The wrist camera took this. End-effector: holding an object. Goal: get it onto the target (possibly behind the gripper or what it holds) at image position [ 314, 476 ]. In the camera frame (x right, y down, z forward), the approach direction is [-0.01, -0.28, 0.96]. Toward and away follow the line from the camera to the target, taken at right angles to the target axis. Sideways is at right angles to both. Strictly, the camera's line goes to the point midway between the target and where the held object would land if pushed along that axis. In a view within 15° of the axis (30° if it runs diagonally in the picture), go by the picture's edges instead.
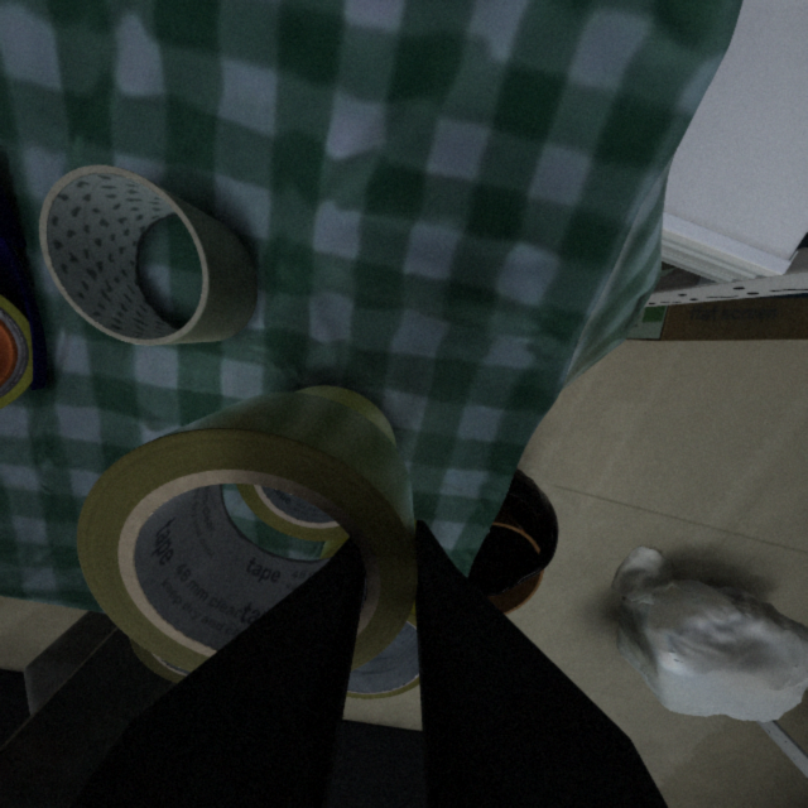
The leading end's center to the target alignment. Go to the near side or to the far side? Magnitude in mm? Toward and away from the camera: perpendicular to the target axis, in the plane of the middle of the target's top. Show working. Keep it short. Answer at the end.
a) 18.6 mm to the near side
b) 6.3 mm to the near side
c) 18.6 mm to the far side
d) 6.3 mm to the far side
Leading end at (301, 498), target at (314, 476)
Gap along the axis ≈ 45.1 mm
Pushed straight on, it lands at (327, 455)
Its miss has a component of 24.4 px to the near side
Scale that way ≈ 1.31 px/mm
Offset = 24.4 / 1.31 = 18.6 mm
=> c
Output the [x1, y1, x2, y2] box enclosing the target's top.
[231, 398, 395, 542]
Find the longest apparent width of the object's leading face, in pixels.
228
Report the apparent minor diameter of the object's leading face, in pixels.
187
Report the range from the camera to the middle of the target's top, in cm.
19.1 cm
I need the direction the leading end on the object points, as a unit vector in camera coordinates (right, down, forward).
[-0.01, -0.28, 0.96]
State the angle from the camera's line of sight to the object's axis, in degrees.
41
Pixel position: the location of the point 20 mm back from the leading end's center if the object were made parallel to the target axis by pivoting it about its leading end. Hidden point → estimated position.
(283, 529)
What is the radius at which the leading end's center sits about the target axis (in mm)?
18.7
